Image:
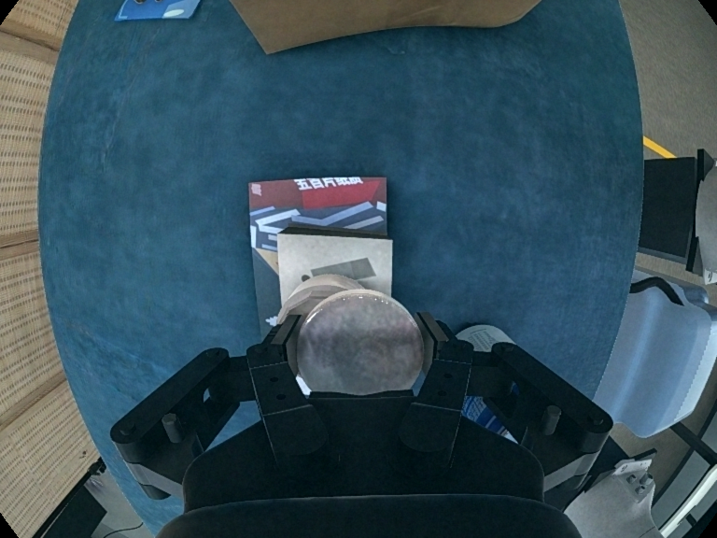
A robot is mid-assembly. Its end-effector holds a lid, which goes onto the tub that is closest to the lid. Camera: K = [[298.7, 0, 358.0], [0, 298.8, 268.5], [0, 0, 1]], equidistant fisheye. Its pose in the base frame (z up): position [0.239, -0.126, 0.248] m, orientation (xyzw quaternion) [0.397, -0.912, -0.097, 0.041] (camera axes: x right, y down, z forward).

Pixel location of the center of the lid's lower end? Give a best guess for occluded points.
[359, 347]
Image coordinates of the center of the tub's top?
[324, 344]
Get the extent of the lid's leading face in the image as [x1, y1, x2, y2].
[299, 288, 418, 398]
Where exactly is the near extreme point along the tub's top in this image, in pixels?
[329, 295]
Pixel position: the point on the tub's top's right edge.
[376, 350]
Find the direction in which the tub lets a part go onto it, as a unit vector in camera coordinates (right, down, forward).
[0.00, -0.21, 0.98]
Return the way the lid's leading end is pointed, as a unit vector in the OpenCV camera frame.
[-0.01, -0.12, 0.99]
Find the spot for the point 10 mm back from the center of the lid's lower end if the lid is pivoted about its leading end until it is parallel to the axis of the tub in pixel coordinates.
[359, 357]
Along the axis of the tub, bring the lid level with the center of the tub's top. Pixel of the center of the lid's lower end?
[359, 343]
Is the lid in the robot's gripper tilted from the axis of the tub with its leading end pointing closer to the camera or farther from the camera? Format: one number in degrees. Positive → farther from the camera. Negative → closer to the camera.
5
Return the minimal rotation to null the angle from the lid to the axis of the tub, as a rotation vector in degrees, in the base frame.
[-4, -4, 0]
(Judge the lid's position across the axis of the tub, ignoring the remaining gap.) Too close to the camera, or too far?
Too close.
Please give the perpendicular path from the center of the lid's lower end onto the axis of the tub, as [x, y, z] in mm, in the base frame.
[11.3, 13.3, 0.0]
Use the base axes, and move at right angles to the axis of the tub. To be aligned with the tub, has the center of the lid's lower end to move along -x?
No
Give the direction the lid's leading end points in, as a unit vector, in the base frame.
[-0.06, 0.07, -1.00]
